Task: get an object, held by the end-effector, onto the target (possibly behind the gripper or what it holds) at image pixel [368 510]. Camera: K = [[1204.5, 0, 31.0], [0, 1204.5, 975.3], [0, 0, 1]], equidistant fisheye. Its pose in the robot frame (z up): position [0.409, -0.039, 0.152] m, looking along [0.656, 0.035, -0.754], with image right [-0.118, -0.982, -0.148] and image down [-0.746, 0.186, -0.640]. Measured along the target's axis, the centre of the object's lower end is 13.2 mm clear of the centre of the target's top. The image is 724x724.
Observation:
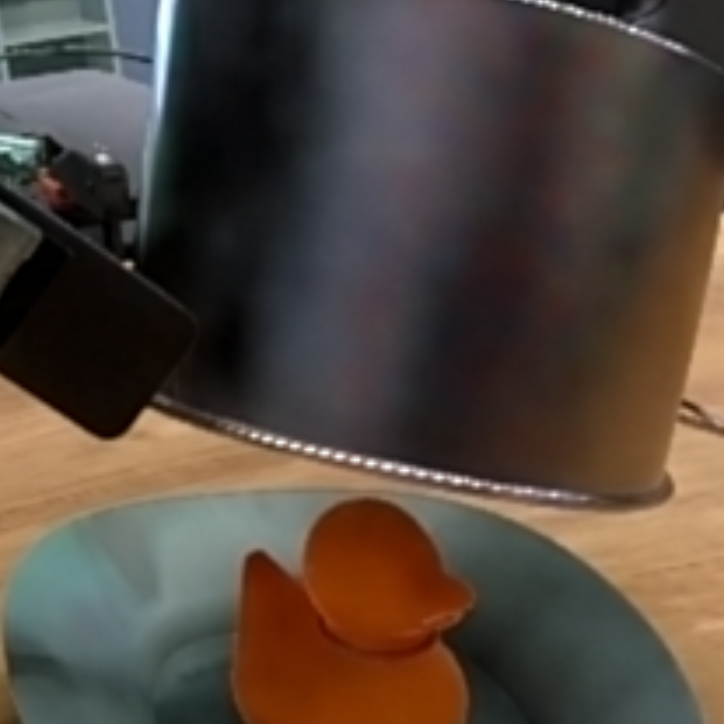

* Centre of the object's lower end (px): (393, 414)
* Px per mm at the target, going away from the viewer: 2.8
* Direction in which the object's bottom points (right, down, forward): [-0.06, 0.76, 0.64]
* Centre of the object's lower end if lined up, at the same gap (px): (368, 439)
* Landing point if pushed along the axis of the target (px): (392, 482)

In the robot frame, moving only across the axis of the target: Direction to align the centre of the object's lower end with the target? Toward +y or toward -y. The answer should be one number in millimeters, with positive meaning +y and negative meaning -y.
8

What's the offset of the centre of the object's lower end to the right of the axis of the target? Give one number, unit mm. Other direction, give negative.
4

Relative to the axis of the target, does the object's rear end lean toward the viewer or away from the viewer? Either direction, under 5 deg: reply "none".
Away

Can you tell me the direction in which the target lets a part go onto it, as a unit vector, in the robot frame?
[0.00, 0.00, -1.00]

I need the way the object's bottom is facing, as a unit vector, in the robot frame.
[-0.14, 0.22, -0.96]

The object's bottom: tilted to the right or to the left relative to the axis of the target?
Left

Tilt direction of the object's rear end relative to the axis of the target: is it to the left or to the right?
Right

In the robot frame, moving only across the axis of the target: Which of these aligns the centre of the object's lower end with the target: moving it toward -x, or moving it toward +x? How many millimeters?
9 mm -x

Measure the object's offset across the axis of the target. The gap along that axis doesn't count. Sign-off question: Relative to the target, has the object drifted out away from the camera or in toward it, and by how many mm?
Out away from the camera, 11 mm

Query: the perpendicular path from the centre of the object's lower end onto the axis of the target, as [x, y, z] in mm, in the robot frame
[-8.9, 7.6, 0.0]
